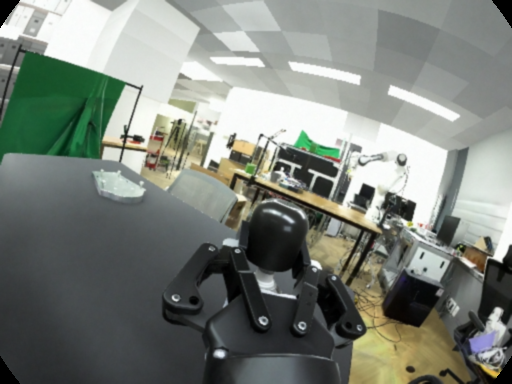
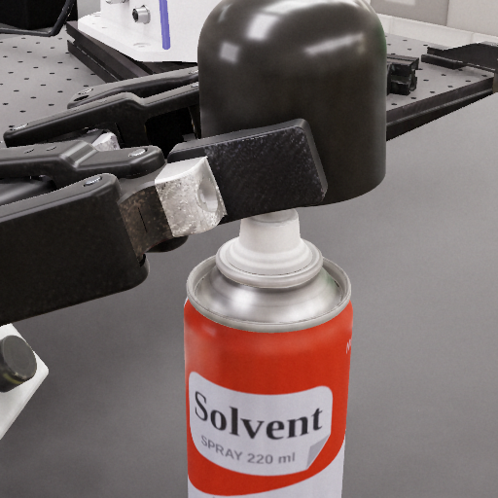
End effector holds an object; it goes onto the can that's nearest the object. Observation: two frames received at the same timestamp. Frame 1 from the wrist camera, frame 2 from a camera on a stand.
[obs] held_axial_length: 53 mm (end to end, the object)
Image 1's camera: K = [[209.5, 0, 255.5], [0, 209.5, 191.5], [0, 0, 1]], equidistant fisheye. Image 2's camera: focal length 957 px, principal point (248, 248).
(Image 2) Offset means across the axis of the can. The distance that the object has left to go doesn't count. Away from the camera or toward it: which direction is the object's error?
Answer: Away from the camera.
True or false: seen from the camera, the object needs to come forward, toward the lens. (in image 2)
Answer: True
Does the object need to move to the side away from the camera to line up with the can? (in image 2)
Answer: No
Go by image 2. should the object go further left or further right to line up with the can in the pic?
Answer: further left
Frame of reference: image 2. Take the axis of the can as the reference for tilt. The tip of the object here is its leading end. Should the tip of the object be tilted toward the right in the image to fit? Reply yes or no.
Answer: no
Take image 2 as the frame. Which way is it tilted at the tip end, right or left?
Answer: right
